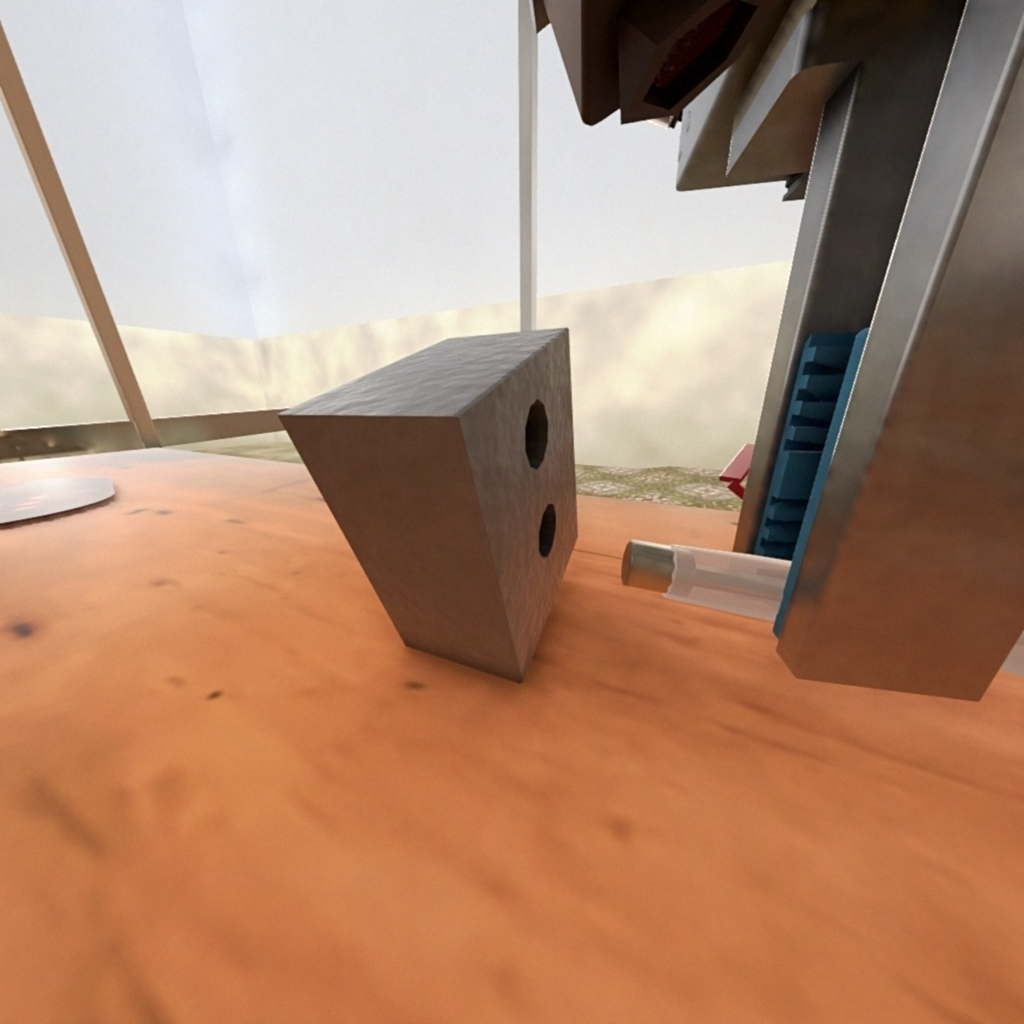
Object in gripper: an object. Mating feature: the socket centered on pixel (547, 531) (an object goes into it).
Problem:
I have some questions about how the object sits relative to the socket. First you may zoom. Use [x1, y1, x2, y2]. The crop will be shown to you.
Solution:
[380, 340, 840, 800]
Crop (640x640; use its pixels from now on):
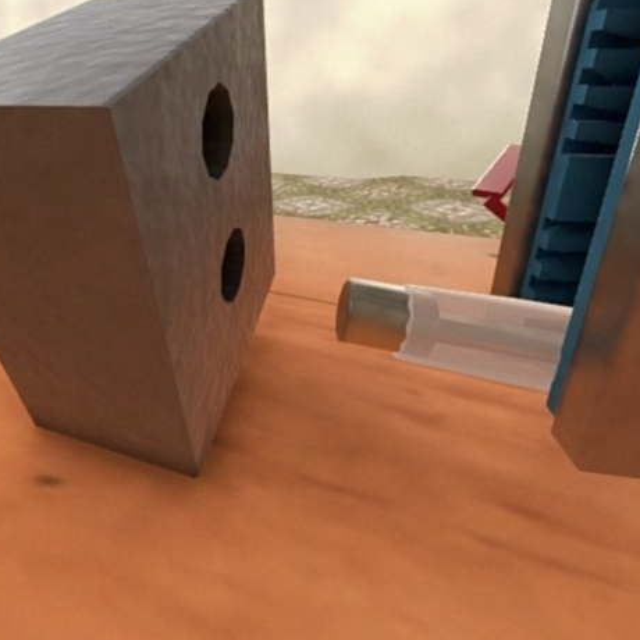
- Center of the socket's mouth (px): (233, 266)
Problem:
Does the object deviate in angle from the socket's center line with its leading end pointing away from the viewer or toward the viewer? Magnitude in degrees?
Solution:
Toward, 15°
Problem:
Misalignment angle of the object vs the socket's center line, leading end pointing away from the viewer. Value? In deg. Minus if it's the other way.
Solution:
-15
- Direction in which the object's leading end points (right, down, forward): [-0.98, -0.16, 0.14]
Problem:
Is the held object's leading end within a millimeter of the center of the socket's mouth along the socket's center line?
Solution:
No
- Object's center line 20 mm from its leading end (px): (501, 338)
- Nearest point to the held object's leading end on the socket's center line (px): (349, 282)
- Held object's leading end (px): (341, 310)
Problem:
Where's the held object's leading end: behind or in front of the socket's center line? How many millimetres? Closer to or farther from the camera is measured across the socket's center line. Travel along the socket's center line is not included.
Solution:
In front, 9.1 mm
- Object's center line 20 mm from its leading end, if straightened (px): (517, 339)
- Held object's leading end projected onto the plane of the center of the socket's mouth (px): (212, 288)
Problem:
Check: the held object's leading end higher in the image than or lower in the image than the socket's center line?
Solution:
Lower
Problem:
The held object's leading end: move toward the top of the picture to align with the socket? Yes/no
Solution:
Yes
